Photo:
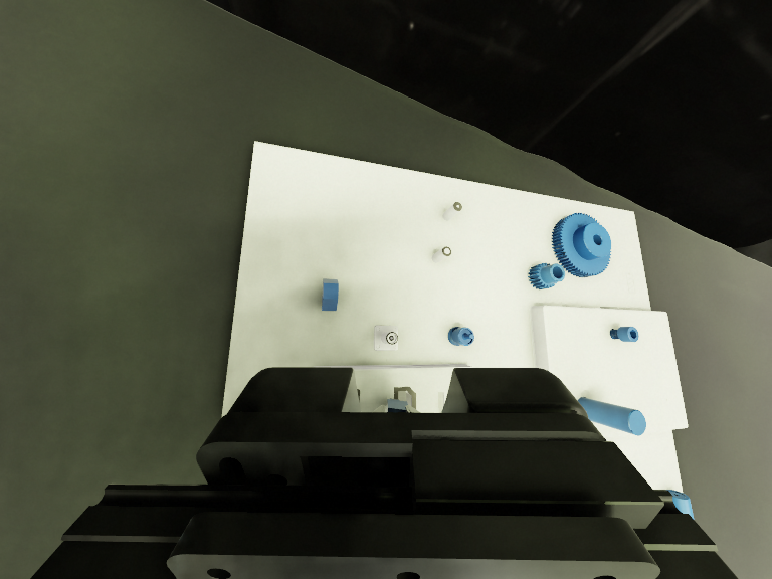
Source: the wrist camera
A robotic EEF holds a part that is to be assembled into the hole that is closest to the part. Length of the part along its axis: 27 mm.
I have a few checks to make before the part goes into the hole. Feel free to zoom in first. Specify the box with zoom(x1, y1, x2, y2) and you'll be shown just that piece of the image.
zoom(350, 350, 460, 460)
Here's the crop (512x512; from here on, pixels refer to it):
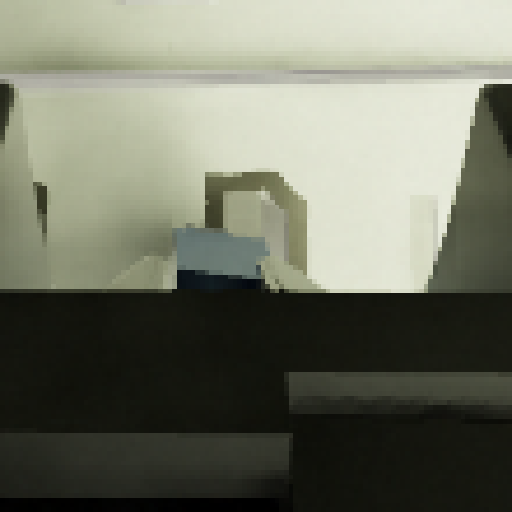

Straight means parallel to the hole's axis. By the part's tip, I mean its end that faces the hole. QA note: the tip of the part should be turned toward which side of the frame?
Left

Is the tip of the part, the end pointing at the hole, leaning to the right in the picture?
Yes

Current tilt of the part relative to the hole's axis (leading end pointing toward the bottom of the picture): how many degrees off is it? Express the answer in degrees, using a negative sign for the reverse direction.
-2

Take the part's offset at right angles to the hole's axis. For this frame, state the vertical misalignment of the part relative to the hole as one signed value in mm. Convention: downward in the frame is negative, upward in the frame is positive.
-2.6 mm

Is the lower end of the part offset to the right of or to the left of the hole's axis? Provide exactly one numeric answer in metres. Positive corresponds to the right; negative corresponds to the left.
-0.0089
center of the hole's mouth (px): [256, 257]
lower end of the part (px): [207, 289]
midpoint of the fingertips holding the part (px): [205, 284]
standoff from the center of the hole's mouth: 0.0045 m
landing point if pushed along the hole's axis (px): [198, 280]
